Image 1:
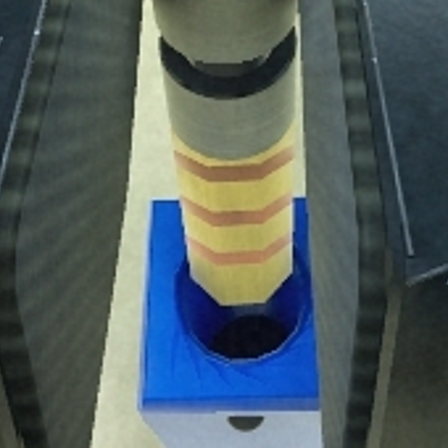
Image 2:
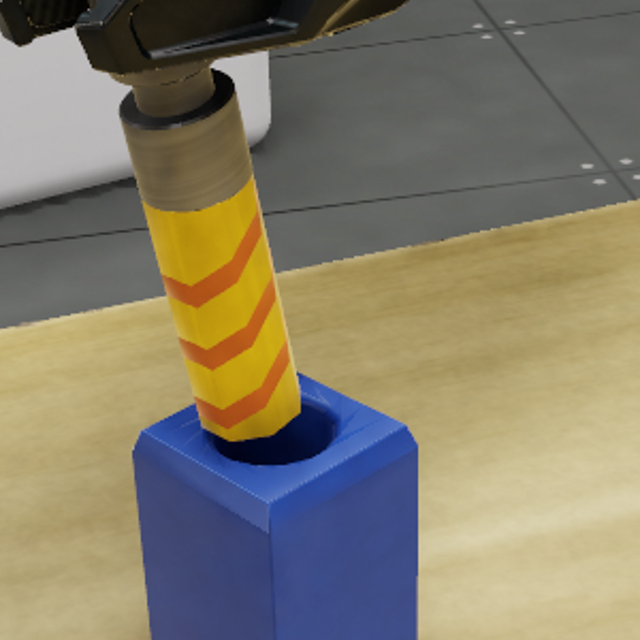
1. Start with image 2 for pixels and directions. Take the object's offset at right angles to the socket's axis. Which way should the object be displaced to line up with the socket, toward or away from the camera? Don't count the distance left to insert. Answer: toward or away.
away
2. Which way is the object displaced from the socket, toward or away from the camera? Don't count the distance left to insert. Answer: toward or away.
toward
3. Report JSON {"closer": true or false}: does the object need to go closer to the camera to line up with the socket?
{"closer": false}
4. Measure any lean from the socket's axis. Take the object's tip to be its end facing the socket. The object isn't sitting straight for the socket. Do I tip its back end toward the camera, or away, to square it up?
Away
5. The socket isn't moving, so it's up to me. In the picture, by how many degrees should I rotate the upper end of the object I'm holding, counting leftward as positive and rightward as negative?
-8°
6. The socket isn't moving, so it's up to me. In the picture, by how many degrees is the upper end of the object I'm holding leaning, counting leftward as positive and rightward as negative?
8°
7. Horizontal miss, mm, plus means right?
-2.3 mm
